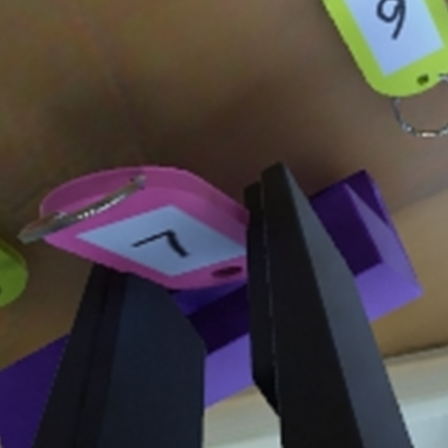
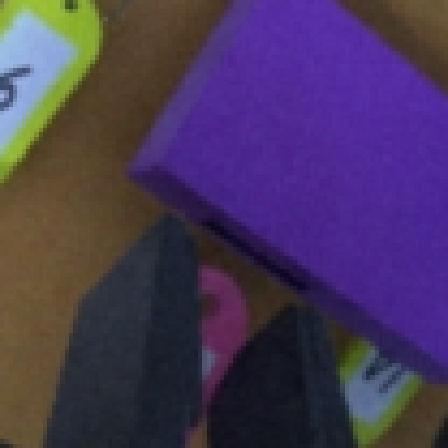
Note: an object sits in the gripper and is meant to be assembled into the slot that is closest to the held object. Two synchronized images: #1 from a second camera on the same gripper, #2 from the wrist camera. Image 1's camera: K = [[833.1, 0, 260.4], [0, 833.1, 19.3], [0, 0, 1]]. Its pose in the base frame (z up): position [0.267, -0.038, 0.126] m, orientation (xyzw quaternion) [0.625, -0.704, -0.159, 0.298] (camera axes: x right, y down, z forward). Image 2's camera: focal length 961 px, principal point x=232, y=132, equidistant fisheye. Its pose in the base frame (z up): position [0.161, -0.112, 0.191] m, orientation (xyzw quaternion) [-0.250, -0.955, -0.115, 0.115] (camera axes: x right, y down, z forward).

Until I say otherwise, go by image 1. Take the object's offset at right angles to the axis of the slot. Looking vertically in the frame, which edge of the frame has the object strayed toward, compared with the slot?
The top edge

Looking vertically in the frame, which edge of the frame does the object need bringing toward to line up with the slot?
The bottom edge

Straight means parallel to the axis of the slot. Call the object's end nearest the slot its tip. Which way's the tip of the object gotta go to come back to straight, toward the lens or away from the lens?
Away

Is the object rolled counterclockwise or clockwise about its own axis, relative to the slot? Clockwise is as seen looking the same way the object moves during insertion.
Clockwise

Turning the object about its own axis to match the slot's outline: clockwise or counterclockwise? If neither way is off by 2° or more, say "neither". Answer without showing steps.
Counterclockwise

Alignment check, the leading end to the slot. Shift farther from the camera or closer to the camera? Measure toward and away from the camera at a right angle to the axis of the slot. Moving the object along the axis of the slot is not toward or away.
Farther

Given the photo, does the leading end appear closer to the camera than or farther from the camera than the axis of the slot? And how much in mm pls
Closer, 4.7 mm

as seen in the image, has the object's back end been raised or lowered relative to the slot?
it's been raised.

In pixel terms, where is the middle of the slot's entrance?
x=224, y=280

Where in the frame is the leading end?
x=240, y=270

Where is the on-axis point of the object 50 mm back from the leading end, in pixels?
x=79, y=187

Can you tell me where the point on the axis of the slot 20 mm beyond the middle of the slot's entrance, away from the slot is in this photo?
x=178, y=263

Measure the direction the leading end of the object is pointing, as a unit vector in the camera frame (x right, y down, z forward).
[0.36, 0.44, 0.82]

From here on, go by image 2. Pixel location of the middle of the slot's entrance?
x=257, y=256

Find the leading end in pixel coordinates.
x=221, y=272

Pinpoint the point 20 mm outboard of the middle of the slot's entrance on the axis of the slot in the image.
x=202, y=356

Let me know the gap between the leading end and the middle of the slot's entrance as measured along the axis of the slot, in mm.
6.5 mm

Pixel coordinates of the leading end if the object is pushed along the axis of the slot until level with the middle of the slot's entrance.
x=239, y=240

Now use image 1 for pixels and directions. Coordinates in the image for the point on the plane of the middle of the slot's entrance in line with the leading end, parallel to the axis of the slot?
x=253, y=276
